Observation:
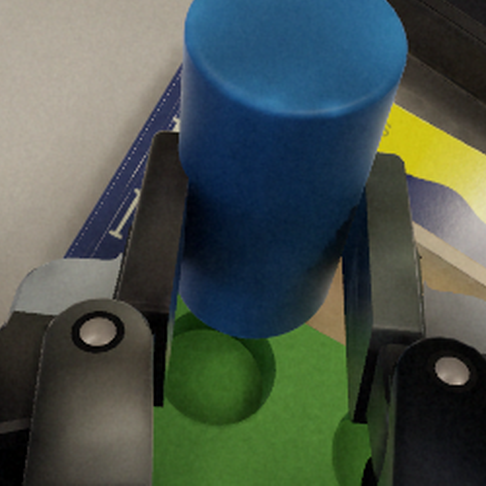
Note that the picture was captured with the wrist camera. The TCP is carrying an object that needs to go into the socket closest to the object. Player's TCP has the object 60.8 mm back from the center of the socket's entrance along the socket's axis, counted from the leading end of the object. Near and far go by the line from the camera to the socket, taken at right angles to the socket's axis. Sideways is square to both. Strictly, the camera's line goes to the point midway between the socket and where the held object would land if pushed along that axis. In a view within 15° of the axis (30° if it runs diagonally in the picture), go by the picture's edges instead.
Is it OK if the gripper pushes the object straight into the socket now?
Not yet. Tilt the object's back end 8.3 degrees right, pivoting on its leading end. Shift the object 2 mm right and 9 mm away from the camera. Then guide it straight in.
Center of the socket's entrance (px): [216, 363]
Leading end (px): [252, 267]
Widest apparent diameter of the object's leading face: 159 px
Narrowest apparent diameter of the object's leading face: 139 px
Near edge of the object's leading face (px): [219, 334]
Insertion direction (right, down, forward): [-0.26, 0.60, 0.76]
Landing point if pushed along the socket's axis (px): [192, 390]
